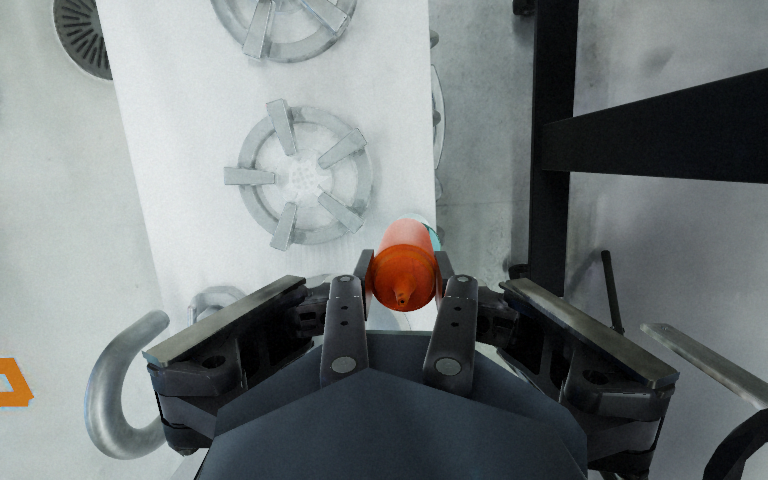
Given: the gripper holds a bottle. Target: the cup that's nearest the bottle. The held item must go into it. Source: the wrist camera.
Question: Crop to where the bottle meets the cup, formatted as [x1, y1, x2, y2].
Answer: [290, 110, 490, 310]
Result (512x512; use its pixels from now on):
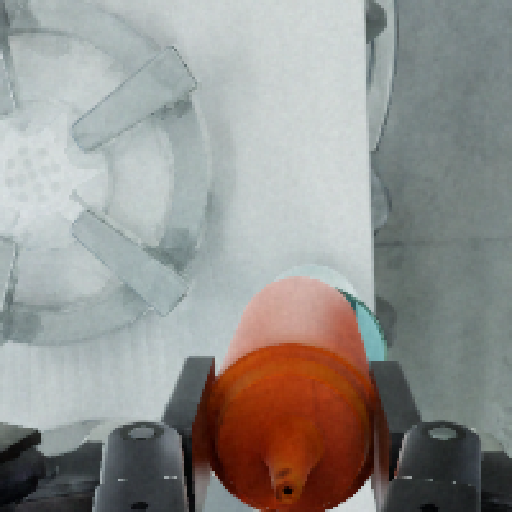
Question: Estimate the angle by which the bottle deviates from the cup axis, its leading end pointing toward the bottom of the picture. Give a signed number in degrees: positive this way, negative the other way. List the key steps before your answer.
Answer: Leading end at (298, 335)
50 mm back along its center line: (295, 383)
If it were straight, that would be at (299, 385)
The difference has a component of 1.9 px toward the top of the picture
At about 4.19 px/mm, that's 1.9 / 4.19 = 0.5 mm
Its tail end leans asin(0.5 / 50) = 1° that way, so its leading end points toward the bottom of the picture
=> 1
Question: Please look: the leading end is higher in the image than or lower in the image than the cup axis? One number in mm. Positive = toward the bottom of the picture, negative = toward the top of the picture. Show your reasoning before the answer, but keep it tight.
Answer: Leading end at (298, 335), cup at (312, 358)
Gap along the axis ≈ 27.1 mm
Pushed straight in, it lands at (298, 315)
Its miss has a component of 42.6 px toward the top of the picture
Scale that way ≈ 3.09 px/mm
Offset = 42.6 / 3.09 = 13.8 mm
=> -13.8
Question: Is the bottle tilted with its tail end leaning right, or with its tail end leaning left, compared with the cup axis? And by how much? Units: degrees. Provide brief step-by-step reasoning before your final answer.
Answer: Leading end at (298, 335)
50 mm back along its center line: (295, 383)
If it were straight, that would be at (299, 385)
The difference has a component of 3.9 px left
At about 4.37 px/mm, that's 3.9 / 4.37 = 0.9 mm
Its tail end leans asin(0.9 / 50) = 1° that way, so its leading end points right
=> 1 degree left
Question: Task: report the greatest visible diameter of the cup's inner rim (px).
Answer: 143
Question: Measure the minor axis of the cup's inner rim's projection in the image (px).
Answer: 136
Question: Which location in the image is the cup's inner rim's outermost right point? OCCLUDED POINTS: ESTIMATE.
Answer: (384, 359)
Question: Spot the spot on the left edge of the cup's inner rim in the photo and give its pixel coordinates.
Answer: (241, 357)
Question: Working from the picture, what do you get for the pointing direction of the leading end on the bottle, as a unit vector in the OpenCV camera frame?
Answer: [0.08, -0.22, 0.97]
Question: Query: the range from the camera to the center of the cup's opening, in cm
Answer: 28.2 cm
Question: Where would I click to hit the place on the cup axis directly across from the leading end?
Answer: (314, 382)
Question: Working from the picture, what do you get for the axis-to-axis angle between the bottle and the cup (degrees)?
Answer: 1
